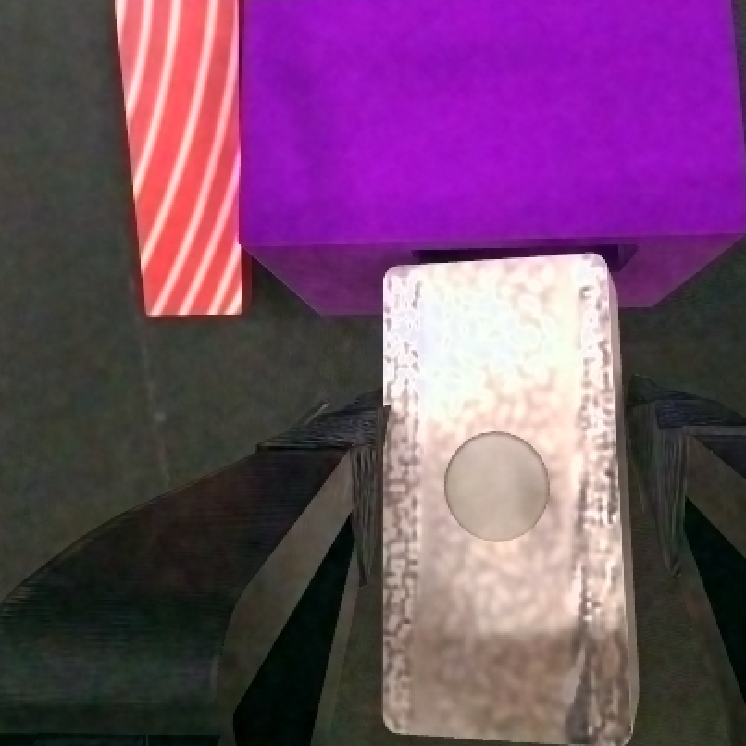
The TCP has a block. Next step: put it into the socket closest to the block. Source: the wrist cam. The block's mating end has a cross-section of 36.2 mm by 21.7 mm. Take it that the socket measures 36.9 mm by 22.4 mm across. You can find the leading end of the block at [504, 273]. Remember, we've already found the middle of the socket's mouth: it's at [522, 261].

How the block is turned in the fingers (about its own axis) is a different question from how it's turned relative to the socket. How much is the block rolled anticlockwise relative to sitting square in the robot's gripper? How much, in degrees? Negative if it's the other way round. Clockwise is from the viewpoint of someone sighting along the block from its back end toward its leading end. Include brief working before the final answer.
Across its leading end, its midline runs from [404, 279] to [610, 266]
Square in the fingers, that would run from [399, 274] to [609, 272]
So it's rolled about 14° anticlockwise
So: 14
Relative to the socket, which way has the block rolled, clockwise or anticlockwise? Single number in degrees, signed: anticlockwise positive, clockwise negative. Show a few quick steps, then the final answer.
Across its leading end, its midline runs from [404, 279] to [610, 266]
Matched to the socket, that would run from [399, 274] to [609, 272]
So it's rolled about 13° anticlockwise
So: 13
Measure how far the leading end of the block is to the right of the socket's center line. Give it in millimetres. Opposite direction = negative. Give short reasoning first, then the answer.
Leading end at [504, 273], socket at [522, 261]
Gap along the axis ≈ 2.1 mm
Pushed straight in, it lands at [503, 261]
Its miss has a component of 18.9 px to the left
Scale that way ≈ 5.85 px/mm
Offset = 18.9 / 5.85 = 3.2 mm
So: -3.2
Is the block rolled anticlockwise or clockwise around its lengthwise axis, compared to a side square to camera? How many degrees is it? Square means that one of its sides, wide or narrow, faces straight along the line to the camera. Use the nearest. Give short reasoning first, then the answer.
Across its leading end, its midline runs from [404, 279] to [610, 266]
Square to the camera, that would run from [400, 275] to [609, 271]
So it's rolled about 11° anticlockwise
So: 11 degrees anticlockwise
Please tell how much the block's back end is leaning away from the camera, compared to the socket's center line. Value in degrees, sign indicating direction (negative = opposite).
-1
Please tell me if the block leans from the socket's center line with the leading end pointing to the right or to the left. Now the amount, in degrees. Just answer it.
1 degree right
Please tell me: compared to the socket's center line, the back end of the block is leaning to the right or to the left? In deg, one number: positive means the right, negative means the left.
-1
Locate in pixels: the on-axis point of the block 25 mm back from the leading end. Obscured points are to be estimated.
[507, 422]
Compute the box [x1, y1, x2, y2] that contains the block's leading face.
[384, 251, 615, 291]
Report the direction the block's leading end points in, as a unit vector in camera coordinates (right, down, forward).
[-0.01, -0.97, 0.22]
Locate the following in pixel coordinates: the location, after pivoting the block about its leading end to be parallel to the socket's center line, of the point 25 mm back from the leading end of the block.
[509, 422]
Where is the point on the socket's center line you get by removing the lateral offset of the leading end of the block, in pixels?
[523, 273]
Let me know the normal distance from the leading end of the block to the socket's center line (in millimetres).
3.3
